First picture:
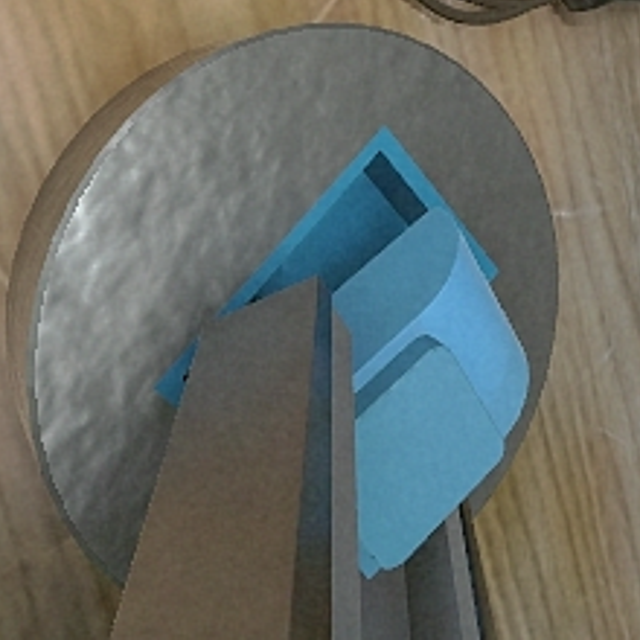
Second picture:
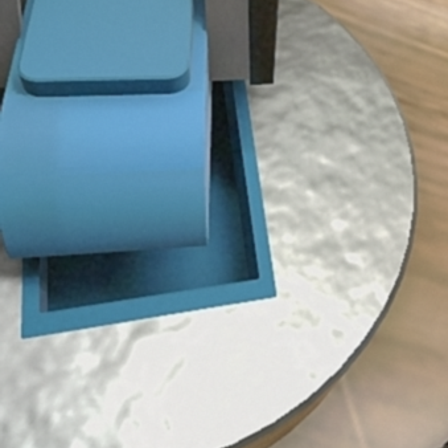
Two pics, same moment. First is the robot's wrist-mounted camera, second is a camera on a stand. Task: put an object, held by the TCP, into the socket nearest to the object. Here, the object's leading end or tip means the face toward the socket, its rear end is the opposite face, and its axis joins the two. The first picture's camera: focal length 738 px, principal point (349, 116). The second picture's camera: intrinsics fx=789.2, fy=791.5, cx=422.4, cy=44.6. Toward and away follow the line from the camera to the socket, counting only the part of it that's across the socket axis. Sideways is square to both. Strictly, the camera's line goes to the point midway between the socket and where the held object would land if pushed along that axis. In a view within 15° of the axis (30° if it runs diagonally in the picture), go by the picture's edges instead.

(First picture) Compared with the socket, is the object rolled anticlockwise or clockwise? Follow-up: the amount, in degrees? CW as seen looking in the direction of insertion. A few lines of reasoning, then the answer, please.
Across its leading end, its midline runs from (270, 449) to (469, 266)
Matched to the socket, that would run from (279, 458) to (462, 256)
So it's rolled about 7° clockwise
So: 7° clockwise
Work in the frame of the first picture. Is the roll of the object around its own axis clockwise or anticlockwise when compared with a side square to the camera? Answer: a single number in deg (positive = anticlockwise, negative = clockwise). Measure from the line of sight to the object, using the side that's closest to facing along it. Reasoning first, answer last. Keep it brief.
Across its leading end, its midline runs from (270, 449) to (469, 266)
Square to the camera, that would run from (287, 465) to (456, 249)
So it's rolled about 12° clockwise
So: -12
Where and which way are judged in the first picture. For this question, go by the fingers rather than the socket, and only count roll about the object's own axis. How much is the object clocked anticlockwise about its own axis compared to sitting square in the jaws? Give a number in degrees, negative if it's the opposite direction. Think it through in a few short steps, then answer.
Across its leading end, its midline runs from (270, 449) to (469, 266)
Square in the fingers, that would run from (272, 450) to (468, 265)
So it's rolled about 1° clockwise
So: -1
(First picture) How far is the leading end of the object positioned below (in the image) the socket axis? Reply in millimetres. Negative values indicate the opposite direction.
3.0
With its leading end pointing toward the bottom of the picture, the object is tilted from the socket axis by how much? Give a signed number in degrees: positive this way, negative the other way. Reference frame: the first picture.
-9
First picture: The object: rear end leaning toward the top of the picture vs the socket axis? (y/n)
No
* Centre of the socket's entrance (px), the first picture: (349, 321)
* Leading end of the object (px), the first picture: (375, 352)
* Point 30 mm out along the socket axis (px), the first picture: (453, 370)
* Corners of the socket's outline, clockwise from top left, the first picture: (380, 149), (481, 276), (317, 501), (181, 378)
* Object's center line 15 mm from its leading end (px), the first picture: (423, 393)
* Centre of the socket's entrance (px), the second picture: (145, 160)
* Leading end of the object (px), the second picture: (123, 136)
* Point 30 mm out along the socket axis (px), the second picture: (144, 78)
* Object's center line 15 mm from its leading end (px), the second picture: (113, 86)
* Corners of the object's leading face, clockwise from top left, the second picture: (51, 42), (212, 40), (208, 246), (8, 259)
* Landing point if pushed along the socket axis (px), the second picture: (124, 153)
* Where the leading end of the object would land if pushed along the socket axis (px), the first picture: (354, 342)
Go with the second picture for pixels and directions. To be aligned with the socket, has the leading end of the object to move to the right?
Yes
